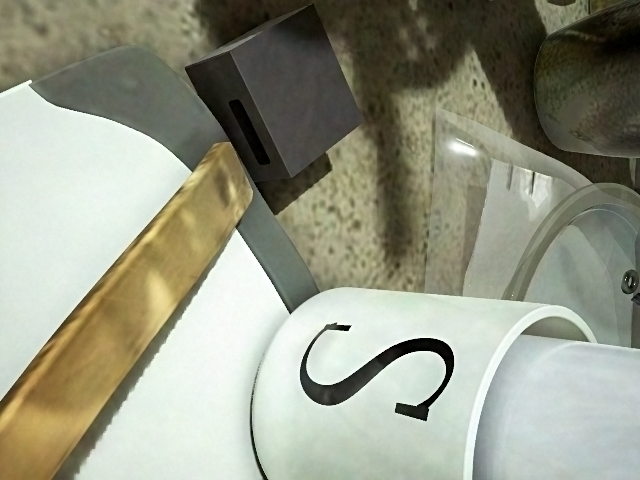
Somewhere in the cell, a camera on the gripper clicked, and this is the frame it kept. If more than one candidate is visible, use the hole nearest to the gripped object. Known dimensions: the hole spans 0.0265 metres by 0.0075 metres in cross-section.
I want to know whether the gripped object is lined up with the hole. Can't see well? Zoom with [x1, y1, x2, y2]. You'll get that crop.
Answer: [110, 0, 420, 310]
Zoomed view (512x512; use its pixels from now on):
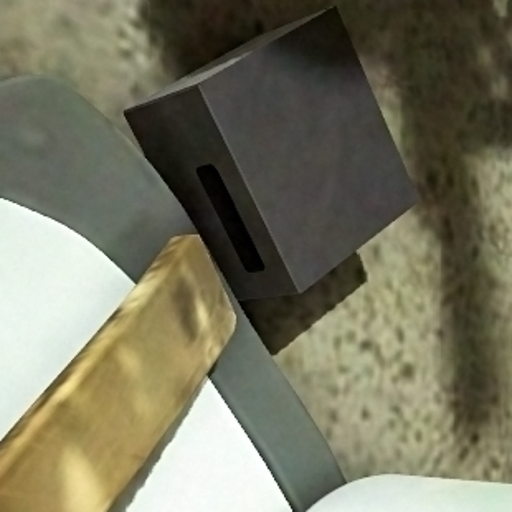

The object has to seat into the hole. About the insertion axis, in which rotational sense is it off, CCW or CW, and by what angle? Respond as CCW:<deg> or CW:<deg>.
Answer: CW:6

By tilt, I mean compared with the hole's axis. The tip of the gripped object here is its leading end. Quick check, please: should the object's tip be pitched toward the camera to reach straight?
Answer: Yes

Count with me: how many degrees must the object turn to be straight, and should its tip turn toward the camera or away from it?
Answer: 24 degrees, toward the camera.

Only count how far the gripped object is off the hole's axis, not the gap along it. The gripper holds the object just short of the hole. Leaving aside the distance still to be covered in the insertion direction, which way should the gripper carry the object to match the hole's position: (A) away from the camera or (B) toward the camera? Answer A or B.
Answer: B

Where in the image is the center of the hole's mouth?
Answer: (230, 219)

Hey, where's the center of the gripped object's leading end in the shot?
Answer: (209, 278)

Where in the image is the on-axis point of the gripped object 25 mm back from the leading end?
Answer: (167, 334)

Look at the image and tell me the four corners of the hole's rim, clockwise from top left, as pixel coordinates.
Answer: (193, 168), (213, 162), (267, 270), (246, 273)

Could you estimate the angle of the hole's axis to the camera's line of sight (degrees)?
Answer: 55

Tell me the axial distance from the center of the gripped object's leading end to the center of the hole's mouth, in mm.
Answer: 11.5

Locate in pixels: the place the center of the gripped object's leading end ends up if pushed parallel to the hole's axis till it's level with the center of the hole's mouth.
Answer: (243, 253)

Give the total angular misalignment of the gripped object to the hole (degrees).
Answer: 26
